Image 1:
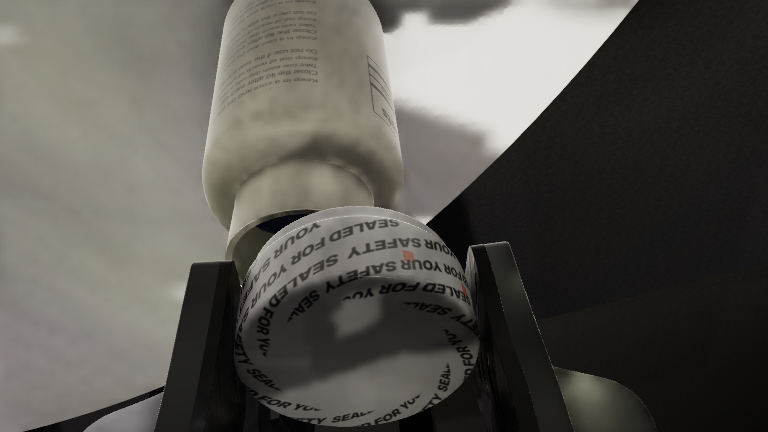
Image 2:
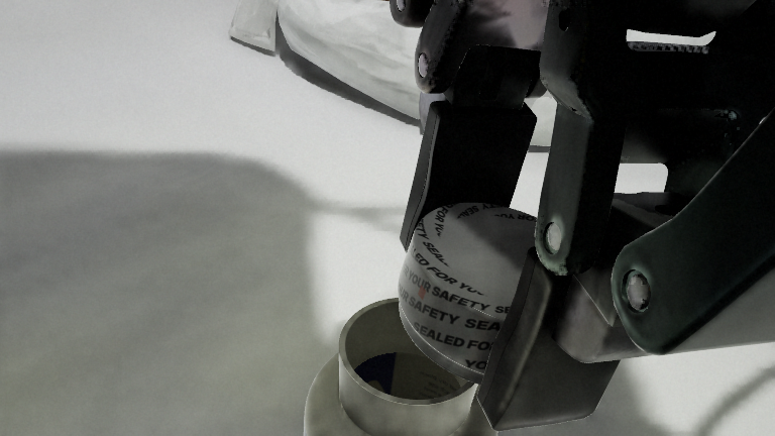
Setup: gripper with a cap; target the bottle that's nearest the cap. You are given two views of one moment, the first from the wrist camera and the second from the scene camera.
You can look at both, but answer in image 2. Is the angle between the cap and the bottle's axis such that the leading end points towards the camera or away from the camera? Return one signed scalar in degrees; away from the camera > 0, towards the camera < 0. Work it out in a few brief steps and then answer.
Leading end at (484, 323)
10 mm back along its center line: (499, 287)
If it were straight, that would be at (493, 287)
The difference has a component of 2.1 px away from the camera
At about 3.21 px/mm, that's 2.1 / 3.21 = 0.7 mm
Its back end leans asin(0.7 / 10) = 4° that way, so its leading end points towards the camera
So: -4
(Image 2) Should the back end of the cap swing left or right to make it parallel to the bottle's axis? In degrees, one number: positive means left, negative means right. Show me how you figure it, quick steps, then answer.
Leading end at (484, 323)
10 mm back along its center line: (499, 287)
If it were straight, that would be at (493, 287)
The difference has a component of 6.7 px right
At about 5.05 px/mm, that's 6.7 / 5.05 = 1.3 mm
Its back end leans asin(1.3 / 10) = 7° that way, so its leading end points left
So: 7
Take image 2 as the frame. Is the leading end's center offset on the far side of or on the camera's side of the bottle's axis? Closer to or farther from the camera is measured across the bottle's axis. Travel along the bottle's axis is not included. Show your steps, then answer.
Image 2: leading end at (484, 323), bottle at (412, 346)
Image 1: leading end at (353, 283), bottle at (305, 262)
Let g be the gap along the axis, d the offset away from image 2's camera, and s the offset to the right in image 2
s ≈ 14.4 mm
In image 2 it looks 7.0 mm out along the axis: 0.71 g + 0.71 d - 0.04 s = 7.0
In image 1 it looks 4.0 mm out along the axis: 0.8 g - 0.24 d - 0.56 s = 4.0
Solving: g = 14.1 mm, d = -3.4 mm
So: camera's side
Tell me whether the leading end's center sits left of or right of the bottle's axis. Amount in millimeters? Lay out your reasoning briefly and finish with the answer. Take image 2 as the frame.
Leading end at (484, 323), bottle at (412, 346)
Gap along the axis ≈ 14.0 mm
Pushed straight on, it lands at (474, 370)
Its miss has a component of 65.4 px right
Scale that way ≈ 4.56 px/mm
Offset = 65.4 / 4.56 = 14.3 mm
So: right, 14.3 mm
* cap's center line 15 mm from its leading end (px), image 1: (358, 349)
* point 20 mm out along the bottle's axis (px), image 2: (423, 278)
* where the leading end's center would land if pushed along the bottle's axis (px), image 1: (350, 225)
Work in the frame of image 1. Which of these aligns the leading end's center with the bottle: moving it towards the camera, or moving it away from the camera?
away
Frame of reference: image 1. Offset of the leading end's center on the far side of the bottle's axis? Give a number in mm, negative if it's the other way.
-11.4
